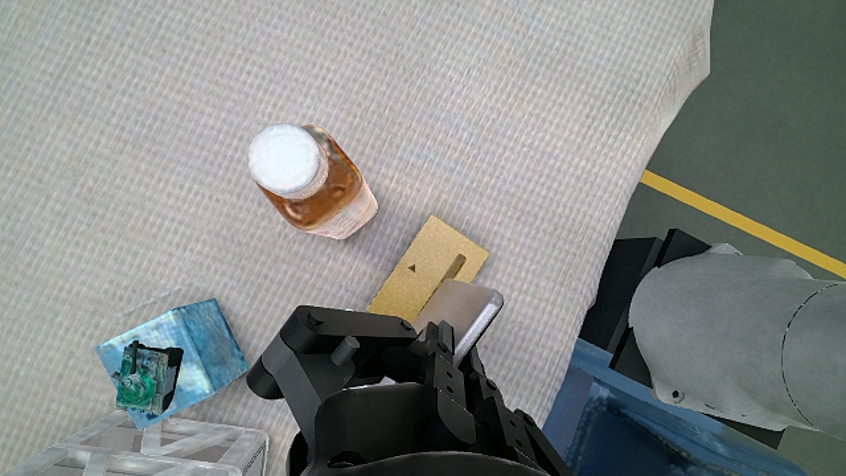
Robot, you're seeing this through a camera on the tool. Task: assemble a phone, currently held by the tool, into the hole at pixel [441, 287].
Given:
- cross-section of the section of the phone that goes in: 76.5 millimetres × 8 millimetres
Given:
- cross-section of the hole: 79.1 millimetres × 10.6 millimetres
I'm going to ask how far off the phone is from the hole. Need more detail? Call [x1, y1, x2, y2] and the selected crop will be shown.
[330, 180, 560, 410]
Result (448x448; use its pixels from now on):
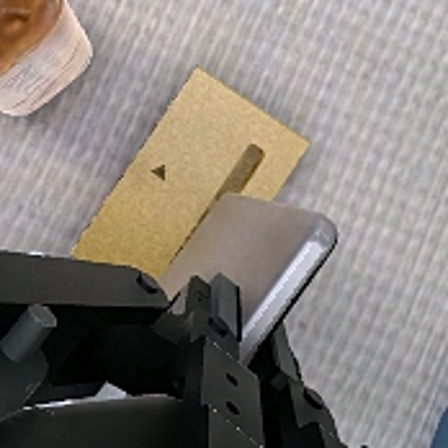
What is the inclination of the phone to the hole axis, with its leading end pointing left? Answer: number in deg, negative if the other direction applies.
1
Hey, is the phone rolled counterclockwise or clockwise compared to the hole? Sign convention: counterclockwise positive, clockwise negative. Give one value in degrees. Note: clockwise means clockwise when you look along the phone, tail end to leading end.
-4
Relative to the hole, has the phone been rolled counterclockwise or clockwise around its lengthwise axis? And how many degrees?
Clockwise, 4°
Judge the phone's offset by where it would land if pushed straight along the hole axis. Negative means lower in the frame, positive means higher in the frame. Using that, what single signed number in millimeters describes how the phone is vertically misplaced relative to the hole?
-20 mm
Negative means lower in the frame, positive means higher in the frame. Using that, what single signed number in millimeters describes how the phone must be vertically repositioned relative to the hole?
+20 mm
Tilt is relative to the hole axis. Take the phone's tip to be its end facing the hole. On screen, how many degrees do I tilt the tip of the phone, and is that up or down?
3°, up
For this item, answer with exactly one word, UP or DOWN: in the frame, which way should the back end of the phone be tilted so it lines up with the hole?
DOWN
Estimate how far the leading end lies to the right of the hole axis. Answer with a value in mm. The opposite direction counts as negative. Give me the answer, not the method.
-19
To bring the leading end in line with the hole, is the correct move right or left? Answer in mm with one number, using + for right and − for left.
19
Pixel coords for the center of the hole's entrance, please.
[217, 210]
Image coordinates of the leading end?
[183, 258]
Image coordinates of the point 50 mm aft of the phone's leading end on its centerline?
[194, 274]
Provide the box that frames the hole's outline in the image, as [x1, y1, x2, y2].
[166, 141, 267, 280]
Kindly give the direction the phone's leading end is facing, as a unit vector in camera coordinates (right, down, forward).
[-0.08, 0.08, 0.99]
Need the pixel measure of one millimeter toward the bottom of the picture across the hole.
1.9
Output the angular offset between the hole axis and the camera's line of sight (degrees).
9°
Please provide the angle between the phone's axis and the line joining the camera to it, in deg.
9°
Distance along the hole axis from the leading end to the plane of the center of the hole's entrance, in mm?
Can't tell exactly from nearly end-on: about 0 to 33 mm. A side view would settle it.
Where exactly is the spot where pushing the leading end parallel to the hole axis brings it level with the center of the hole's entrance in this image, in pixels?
[180, 249]
